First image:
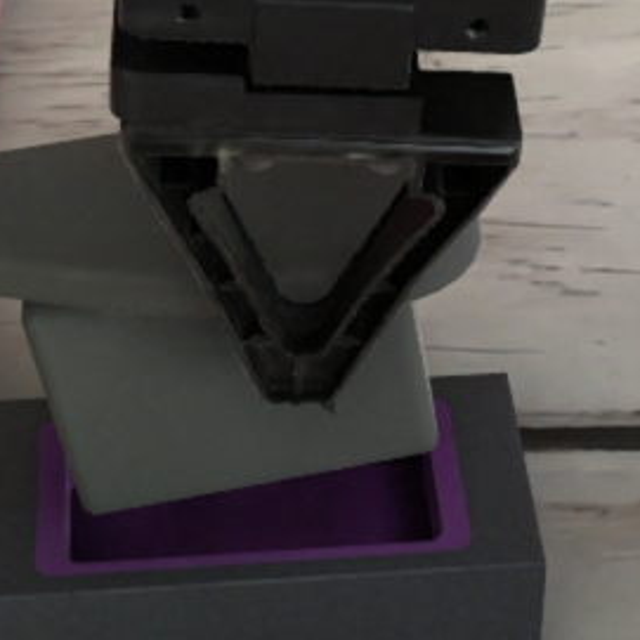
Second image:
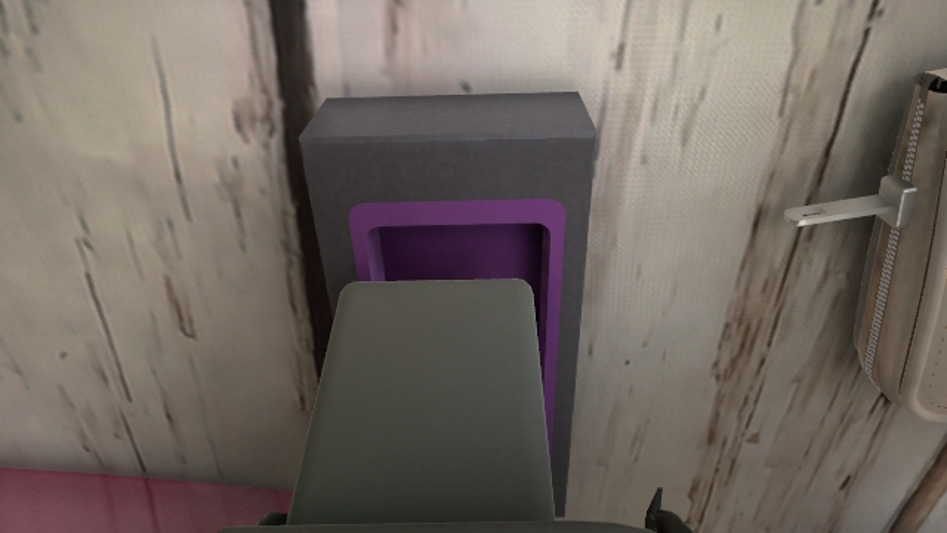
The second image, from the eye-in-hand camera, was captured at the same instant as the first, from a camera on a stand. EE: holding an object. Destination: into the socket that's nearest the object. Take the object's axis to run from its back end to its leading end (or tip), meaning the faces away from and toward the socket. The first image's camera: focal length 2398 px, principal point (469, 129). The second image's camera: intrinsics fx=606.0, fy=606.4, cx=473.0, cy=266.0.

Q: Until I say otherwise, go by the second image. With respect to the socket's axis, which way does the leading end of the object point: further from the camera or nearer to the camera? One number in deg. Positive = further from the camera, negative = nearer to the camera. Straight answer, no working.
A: -10
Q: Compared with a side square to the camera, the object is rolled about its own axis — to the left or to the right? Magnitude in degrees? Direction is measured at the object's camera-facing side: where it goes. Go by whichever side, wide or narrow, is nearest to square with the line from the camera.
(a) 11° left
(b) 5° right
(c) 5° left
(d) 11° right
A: c
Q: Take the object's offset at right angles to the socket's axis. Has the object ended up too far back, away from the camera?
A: No
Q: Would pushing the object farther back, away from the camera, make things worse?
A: No
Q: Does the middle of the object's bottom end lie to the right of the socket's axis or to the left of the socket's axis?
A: left
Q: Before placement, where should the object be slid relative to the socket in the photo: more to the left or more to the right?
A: It should be slid more to the right.
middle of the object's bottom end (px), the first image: (258, 427)
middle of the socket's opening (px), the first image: (251, 482)
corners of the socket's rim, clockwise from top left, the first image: (66, 427), (423, 407), (444, 540), (63, 564)
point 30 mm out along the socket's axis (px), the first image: (248, 369)
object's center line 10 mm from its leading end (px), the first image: (249, 391)
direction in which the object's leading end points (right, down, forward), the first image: [0.14, 0.79, 0.59]
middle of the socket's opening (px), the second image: (463, 361)
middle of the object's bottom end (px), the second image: (446, 390)
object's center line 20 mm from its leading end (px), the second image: (443, 474)
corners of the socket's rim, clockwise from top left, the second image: (363, 226), (551, 222), (540, 464), (397, 466)
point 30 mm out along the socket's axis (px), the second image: (460, 463)
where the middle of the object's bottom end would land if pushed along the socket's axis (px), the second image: (449, 355)
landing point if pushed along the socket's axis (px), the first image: (259, 470)
